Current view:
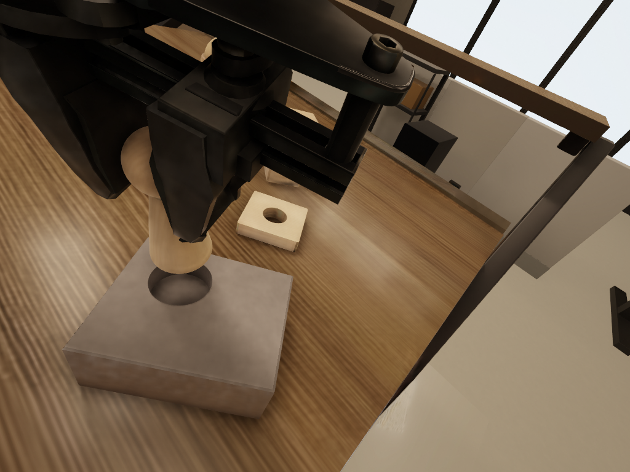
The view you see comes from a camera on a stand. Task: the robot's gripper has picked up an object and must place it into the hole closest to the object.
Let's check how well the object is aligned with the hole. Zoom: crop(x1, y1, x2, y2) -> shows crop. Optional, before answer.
crop(120, 180, 270, 330)
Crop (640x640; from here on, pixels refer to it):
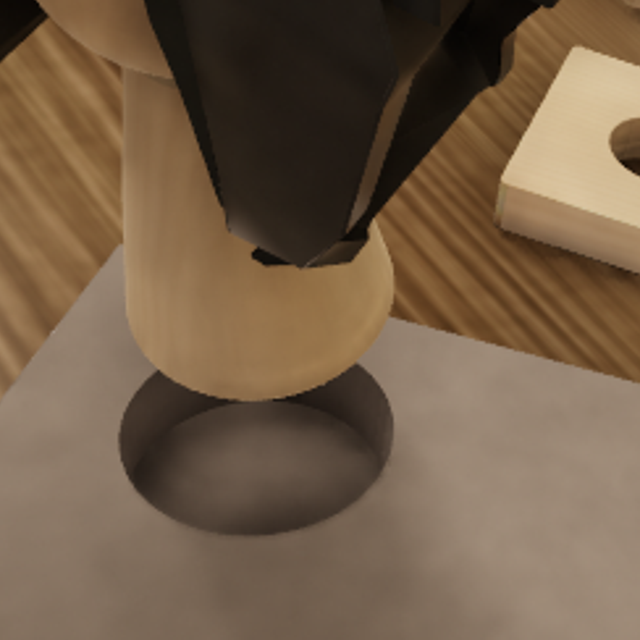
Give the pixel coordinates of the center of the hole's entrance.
(262, 429)
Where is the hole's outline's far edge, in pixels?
(266, 335)
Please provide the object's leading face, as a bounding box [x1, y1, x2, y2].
[126, 187, 393, 402]
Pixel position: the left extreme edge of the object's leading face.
(127, 293)
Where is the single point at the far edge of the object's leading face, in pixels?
(265, 187)
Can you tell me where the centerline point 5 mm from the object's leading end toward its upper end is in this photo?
(259, 264)
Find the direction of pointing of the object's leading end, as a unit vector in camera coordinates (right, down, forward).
[-0.26, 0.52, 0.81]
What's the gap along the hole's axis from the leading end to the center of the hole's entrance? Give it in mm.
16.6 mm
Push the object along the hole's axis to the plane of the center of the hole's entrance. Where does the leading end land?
(260, 395)
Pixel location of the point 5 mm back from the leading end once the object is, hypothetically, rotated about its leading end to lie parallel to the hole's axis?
(266, 254)
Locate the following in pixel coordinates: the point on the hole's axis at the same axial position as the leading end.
(267, 323)
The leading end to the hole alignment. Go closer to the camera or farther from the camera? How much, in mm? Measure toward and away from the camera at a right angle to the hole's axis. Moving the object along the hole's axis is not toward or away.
4.5 mm closer
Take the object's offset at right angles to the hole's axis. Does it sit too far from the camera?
Yes.
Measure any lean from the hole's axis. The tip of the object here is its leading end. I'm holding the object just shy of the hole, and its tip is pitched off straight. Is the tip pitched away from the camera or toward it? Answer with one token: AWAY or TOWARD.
AWAY
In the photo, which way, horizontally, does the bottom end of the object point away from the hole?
Right
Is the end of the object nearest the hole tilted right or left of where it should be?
right
